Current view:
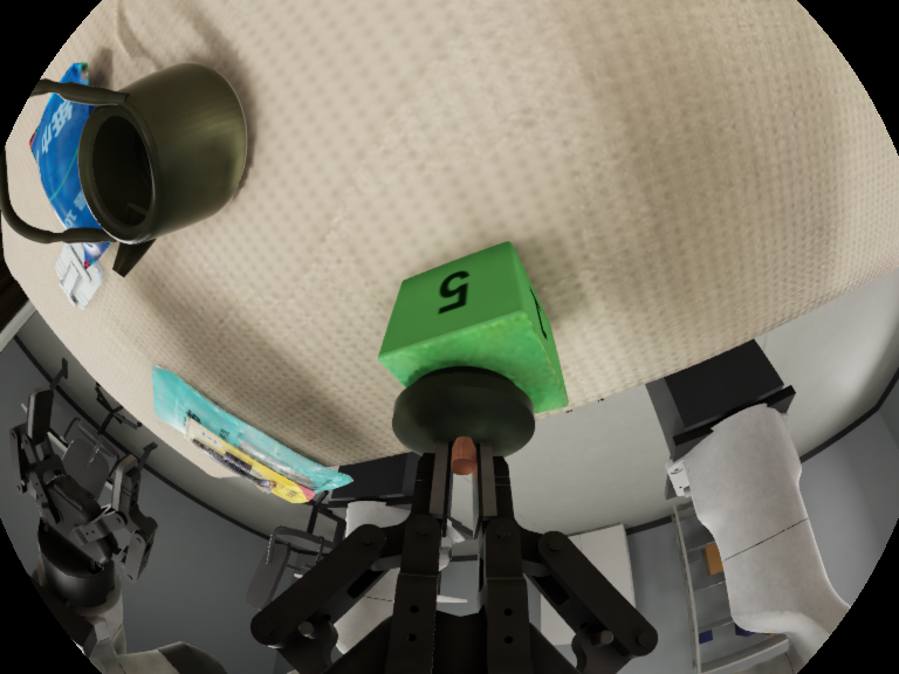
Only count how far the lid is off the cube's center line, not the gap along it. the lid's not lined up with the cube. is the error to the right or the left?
to the left

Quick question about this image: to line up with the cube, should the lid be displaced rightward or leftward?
It should be displaced rightward.

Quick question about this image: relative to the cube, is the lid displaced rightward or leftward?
It's displaced leftward.

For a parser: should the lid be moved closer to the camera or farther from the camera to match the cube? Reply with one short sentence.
It should be moved closer to the camera.
